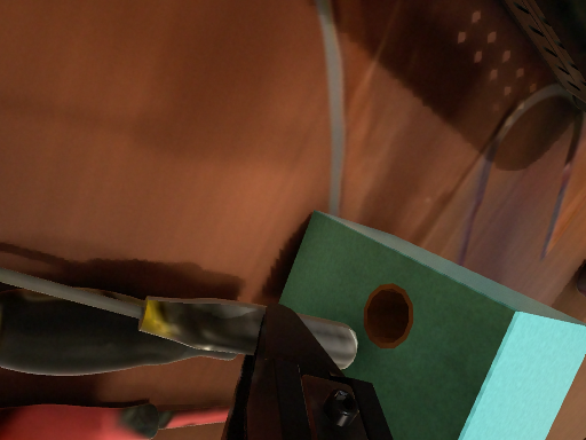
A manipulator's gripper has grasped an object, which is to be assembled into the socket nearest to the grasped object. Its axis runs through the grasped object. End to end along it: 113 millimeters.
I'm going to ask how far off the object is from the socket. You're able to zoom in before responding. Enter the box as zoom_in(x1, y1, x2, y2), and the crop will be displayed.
zoom_in(130, 140, 430, 440)
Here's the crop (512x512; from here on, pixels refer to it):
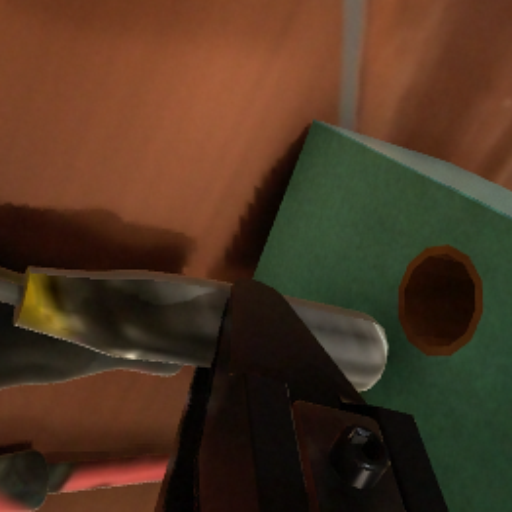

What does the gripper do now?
Swing the object's back end 5 degrees down in the image and 12 degrees toward the camera, pivoting on its leading end. Move the object 10 mm up in the image and 5 mm toward the camera. Then guide it straight in.

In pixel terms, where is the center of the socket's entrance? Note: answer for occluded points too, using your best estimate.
(438, 299)

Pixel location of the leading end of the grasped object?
(373, 355)

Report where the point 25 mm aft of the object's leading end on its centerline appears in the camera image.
(232, 327)

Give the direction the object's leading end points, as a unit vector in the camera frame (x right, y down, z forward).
[0.88, 0.28, 0.38]

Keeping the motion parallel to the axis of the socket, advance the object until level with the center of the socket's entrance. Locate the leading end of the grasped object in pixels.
(408, 358)

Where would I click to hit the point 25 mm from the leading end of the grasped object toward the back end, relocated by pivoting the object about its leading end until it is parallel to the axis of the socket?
(247, 344)
